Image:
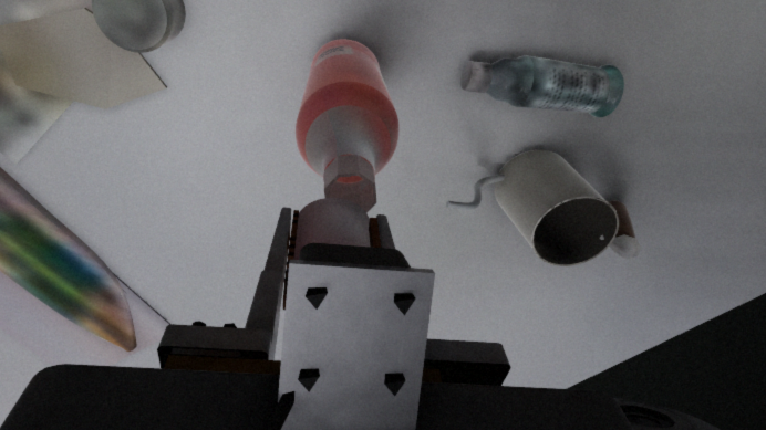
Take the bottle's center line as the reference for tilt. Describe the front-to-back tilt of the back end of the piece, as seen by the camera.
Leaning away from the camera
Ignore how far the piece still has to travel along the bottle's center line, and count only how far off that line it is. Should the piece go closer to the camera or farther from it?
Closer
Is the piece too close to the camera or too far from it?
Too far
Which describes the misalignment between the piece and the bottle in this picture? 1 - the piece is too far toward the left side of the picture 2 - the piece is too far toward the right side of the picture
1
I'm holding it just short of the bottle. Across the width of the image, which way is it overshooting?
To the left.
